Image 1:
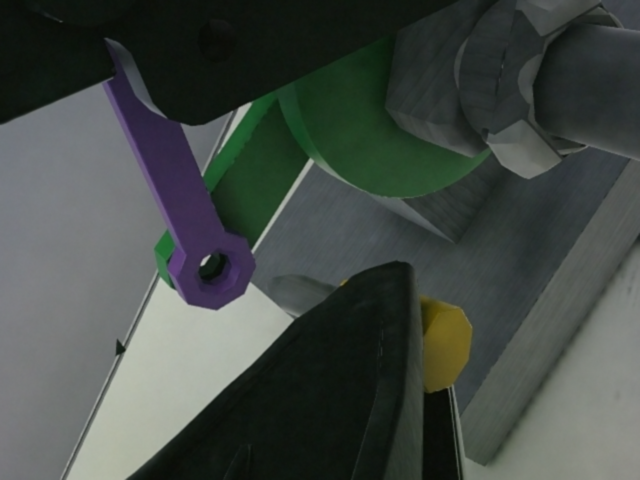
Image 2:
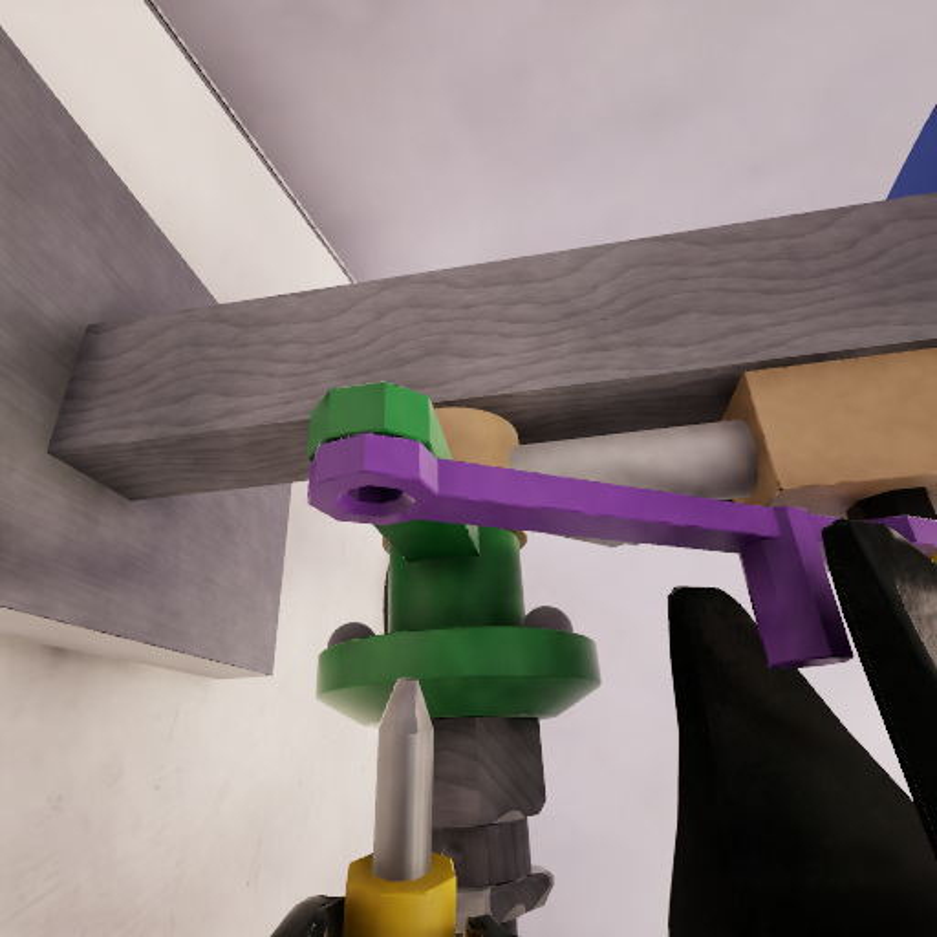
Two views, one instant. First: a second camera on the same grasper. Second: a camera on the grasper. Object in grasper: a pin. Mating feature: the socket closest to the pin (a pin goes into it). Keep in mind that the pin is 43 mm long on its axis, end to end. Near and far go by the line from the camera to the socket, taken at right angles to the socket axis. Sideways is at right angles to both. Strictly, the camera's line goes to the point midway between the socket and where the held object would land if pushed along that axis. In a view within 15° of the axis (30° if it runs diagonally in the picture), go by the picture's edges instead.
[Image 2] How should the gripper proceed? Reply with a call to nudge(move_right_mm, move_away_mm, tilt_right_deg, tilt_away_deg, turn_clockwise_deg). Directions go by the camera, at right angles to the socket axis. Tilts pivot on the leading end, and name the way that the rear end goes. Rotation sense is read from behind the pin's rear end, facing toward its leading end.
nudge(-4.8, -4.2, 1, -12, 0)
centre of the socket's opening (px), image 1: [217, 271]
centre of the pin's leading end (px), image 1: [271, 284]
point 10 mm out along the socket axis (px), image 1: [237, 288]
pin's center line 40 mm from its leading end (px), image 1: [431, 345]
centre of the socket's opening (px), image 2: [375, 501]
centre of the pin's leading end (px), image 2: [407, 678]
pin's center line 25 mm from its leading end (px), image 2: [400, 896]
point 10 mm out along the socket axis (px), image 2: [373, 570]
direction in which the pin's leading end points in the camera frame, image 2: [0.01, -0.97, 0.25]
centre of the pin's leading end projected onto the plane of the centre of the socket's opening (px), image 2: [408, 512]
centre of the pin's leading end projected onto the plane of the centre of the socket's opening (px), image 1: [219, 244]
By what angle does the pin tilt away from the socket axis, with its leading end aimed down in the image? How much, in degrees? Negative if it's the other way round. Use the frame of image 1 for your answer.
12
